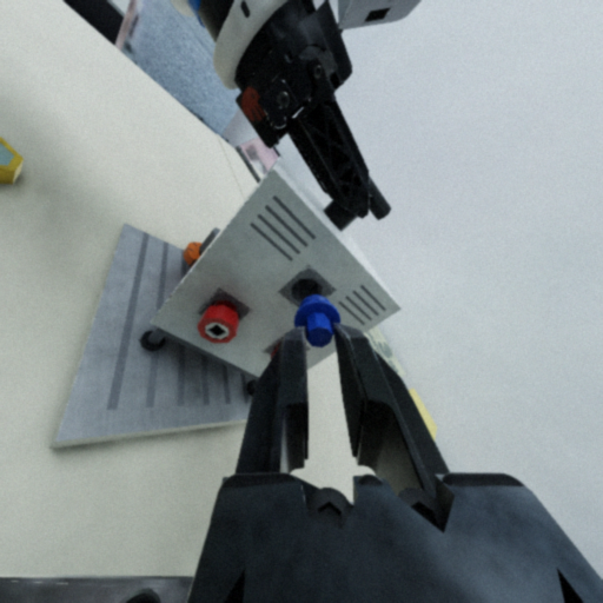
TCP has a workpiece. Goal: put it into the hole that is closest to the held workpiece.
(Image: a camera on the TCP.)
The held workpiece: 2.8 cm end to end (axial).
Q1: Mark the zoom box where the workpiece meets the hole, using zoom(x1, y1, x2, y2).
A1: zoom(210, 240, 360, 390)
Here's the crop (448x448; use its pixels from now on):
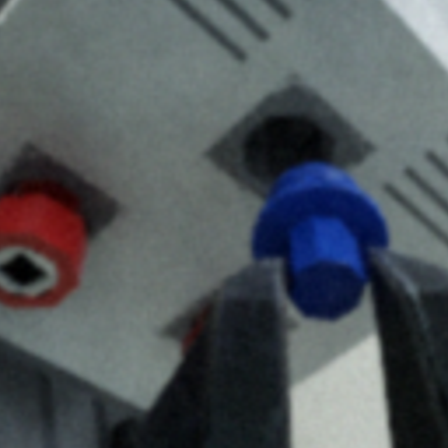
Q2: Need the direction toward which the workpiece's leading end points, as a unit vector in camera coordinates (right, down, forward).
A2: [-0.02, -0.45, 0.89]
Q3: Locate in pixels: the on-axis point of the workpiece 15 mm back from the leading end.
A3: [319, 245]
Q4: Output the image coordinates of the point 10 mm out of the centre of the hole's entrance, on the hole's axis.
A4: [289, 181]
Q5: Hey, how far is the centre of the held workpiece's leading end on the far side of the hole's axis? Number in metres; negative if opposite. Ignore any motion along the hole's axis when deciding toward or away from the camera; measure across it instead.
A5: -0.0027
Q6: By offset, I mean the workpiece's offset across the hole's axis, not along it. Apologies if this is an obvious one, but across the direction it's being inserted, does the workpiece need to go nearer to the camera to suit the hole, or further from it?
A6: further
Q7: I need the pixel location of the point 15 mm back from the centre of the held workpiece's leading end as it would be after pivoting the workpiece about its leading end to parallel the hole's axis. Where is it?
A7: [322, 256]
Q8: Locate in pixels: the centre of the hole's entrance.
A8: [286, 154]
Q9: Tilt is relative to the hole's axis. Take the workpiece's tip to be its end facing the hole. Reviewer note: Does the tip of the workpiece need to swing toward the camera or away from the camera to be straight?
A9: The tip needs to swing 10° toward the camera.
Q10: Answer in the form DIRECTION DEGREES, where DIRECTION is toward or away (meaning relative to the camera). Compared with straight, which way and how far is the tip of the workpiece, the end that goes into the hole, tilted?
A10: away 10
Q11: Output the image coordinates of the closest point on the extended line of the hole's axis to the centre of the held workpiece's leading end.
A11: [294, 216]
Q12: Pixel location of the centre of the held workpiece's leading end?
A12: [313, 202]
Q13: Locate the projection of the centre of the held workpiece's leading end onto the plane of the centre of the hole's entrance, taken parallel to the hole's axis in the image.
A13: [302, 141]
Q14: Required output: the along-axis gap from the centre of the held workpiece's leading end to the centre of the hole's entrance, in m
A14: 0.0213
